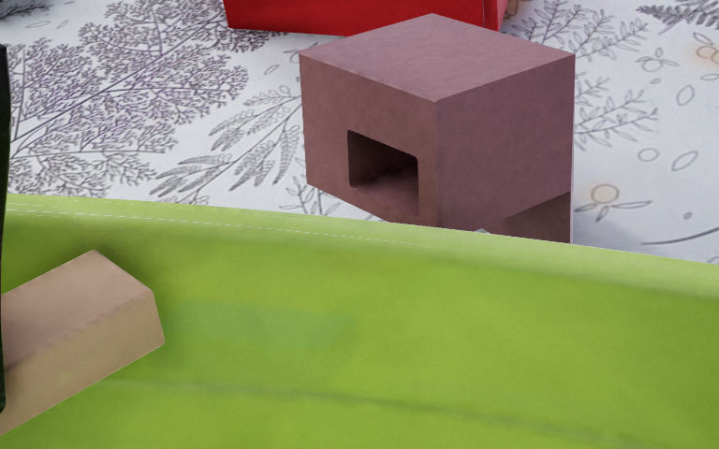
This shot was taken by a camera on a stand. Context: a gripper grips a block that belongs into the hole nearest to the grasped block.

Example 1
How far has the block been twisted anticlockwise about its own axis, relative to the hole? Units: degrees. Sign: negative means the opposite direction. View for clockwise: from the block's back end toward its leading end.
-2

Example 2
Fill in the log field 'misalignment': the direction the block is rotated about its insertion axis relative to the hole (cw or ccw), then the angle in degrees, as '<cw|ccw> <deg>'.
cw 2

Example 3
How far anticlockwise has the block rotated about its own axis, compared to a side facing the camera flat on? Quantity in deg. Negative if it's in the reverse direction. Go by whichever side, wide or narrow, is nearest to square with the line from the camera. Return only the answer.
-35
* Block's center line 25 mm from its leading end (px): (29,348)

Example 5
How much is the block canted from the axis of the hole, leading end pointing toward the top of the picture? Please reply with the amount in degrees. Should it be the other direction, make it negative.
+7

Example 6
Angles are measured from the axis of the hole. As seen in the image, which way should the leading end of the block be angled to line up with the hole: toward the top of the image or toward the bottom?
bottom
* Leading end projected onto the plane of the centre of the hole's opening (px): (390,195)

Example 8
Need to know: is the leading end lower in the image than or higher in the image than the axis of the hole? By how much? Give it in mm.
Lower, 6 mm

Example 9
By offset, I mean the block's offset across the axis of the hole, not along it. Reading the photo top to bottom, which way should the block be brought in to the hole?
Toward the top
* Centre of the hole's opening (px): (382,173)
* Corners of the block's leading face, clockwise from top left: (94,246), (154,289), (168,344), (108,299)

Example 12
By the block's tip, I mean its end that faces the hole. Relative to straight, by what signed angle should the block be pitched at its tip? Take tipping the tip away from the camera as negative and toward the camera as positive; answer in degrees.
-4°

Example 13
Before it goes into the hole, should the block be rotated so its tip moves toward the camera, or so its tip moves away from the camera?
It should be rotated so its tip moves away from the camera.
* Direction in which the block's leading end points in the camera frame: [0.76, -0.42, 0.50]
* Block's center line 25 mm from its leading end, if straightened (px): (25,334)
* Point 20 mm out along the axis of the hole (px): (319,195)
